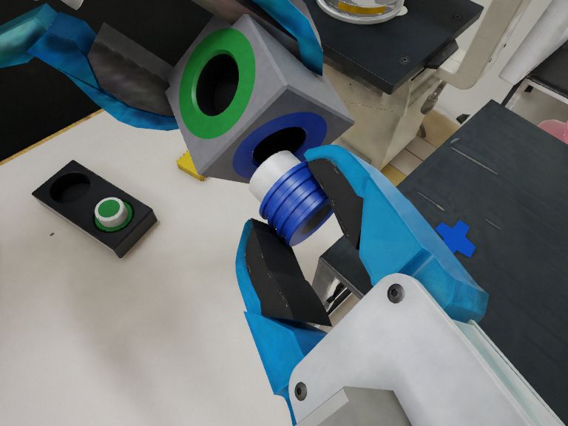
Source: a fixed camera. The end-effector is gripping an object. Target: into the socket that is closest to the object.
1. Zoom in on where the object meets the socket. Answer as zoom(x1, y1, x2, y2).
zoom(170, 90, 360, 280)
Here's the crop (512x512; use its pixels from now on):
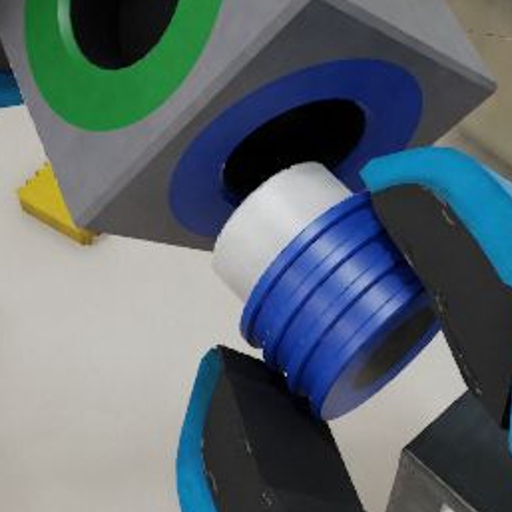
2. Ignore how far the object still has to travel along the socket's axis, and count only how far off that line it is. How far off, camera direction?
2.1 mm too far from the camera.
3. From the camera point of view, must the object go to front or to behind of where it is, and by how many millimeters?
To front, 2.1 mm
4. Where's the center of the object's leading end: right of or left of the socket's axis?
left
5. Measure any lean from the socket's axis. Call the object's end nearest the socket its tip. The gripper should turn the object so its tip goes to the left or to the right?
So the tip goes to the right.
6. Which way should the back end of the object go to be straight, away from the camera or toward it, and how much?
Toward the camera, 5 degrees.
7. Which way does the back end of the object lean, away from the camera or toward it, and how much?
Away from the camera, 5 degrees.
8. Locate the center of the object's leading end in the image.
(267, 219)
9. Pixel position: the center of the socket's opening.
(298, 157)
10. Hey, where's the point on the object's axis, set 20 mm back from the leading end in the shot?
(332, 283)
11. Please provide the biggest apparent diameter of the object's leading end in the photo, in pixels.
153
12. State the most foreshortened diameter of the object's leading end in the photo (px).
59
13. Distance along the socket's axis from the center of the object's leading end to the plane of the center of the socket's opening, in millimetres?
8.6 mm
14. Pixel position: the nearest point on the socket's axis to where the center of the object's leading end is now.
(314, 189)
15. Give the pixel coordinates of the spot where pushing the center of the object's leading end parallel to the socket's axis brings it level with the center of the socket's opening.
(252, 186)
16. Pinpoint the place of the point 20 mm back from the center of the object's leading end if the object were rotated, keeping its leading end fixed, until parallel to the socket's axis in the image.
(306, 298)
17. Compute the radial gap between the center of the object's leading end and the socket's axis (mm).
11.7
